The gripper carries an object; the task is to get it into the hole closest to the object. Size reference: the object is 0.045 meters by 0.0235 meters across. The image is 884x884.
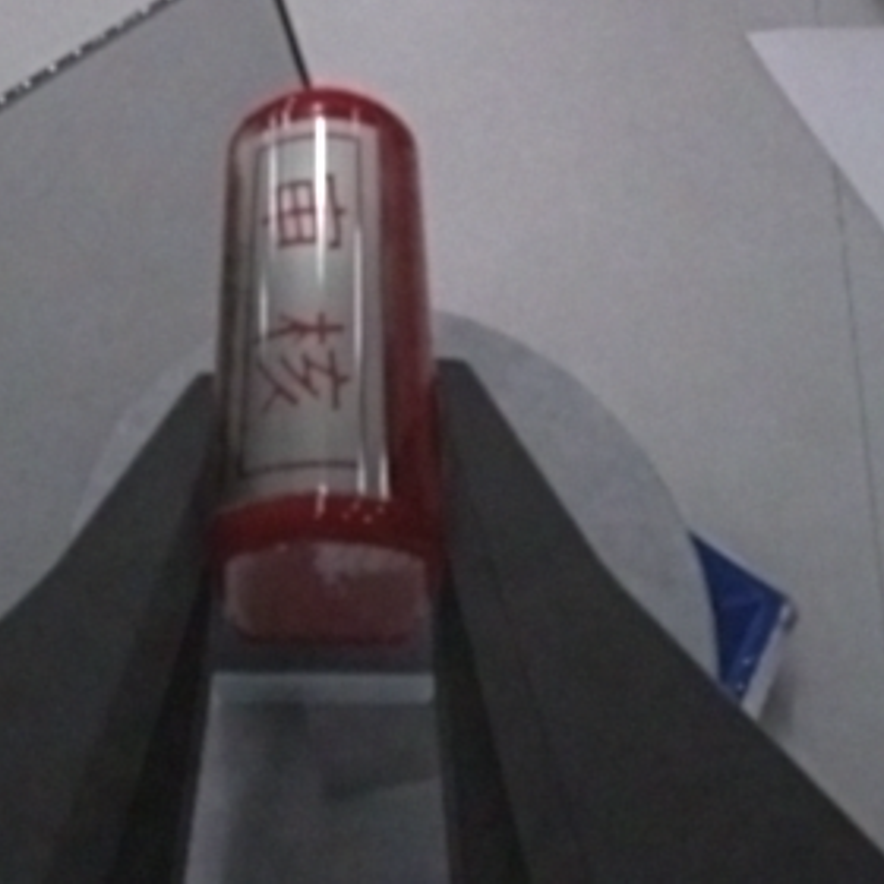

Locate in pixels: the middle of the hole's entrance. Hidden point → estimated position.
[380, 561]
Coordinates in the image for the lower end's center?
[321, 469]
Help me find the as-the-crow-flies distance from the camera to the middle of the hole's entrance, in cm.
16.4 cm
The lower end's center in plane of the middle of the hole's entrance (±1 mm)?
No
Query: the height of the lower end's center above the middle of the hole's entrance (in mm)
15.9
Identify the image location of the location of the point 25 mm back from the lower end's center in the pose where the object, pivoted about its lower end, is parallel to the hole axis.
[325, 330]
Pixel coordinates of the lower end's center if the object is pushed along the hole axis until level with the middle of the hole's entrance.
[318, 545]
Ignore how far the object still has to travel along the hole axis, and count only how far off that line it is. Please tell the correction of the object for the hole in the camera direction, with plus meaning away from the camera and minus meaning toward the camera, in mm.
-1.2 mm
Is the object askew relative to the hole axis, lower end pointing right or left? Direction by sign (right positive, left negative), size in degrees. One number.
-1
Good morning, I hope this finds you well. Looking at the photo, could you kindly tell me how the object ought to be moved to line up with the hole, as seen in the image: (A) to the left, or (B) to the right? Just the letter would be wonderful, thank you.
B
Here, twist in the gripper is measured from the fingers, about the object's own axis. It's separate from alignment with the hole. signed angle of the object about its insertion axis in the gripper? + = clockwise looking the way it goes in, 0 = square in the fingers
-3°
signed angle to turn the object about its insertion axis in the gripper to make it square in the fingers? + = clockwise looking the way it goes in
+3°
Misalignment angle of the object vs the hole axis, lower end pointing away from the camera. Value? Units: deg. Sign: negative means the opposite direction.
+17
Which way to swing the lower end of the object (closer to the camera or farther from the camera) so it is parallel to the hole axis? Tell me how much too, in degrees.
17° closer
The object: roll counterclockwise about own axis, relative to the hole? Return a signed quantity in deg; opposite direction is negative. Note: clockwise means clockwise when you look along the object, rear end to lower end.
-11
